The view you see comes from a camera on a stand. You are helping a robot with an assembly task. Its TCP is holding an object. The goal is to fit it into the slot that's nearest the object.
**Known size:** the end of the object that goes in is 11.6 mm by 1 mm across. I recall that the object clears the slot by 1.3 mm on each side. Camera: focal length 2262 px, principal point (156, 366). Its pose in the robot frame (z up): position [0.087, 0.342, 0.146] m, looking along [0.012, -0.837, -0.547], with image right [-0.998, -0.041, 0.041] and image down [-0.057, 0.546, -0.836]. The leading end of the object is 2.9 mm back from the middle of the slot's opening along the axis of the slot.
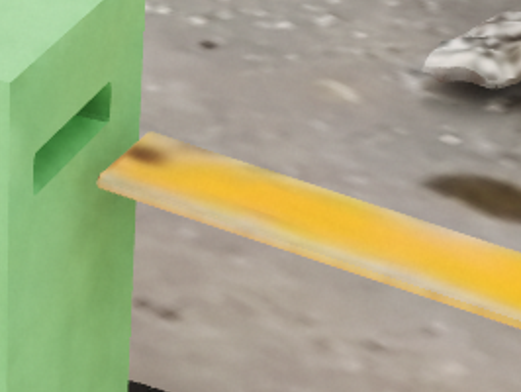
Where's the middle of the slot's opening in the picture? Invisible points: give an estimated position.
(73, 137)

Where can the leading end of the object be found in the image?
(121, 157)

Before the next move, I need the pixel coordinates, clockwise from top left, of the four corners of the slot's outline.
(33, 154), (111, 79), (110, 120), (32, 198)

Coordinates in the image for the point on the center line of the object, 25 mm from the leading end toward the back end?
(432, 259)

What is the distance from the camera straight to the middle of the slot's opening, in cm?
17.1 cm

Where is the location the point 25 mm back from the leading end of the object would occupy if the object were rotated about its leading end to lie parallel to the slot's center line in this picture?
(436, 231)

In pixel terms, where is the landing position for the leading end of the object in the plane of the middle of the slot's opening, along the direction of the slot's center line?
(87, 149)

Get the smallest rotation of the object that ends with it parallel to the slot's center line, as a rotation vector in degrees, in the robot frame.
[2, 6, -1]

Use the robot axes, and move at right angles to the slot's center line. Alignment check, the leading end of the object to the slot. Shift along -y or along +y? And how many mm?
+y, 3 mm

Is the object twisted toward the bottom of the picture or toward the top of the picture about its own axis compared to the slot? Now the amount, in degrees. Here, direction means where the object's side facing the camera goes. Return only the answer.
up, 7°

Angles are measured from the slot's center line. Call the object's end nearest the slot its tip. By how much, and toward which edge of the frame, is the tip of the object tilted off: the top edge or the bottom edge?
5° toward the top edge

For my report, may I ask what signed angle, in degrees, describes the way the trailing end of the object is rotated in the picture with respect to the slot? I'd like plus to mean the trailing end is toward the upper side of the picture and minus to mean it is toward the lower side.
-5°

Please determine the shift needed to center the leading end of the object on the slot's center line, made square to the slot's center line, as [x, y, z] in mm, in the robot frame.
[0.9, 2.6, 2.3]

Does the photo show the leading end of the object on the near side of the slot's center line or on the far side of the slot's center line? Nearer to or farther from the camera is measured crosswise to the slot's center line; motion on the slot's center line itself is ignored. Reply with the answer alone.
far side

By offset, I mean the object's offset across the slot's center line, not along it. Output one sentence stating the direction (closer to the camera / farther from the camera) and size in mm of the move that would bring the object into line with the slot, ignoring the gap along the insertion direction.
Move it 4 mm closer to the camera.

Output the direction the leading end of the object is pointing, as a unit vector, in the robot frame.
[0.94, -0.32, 0.11]

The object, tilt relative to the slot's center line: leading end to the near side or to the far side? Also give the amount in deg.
near side, 4°

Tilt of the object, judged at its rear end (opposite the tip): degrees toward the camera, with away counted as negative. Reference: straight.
-4°

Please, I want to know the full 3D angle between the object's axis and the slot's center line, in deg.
6°
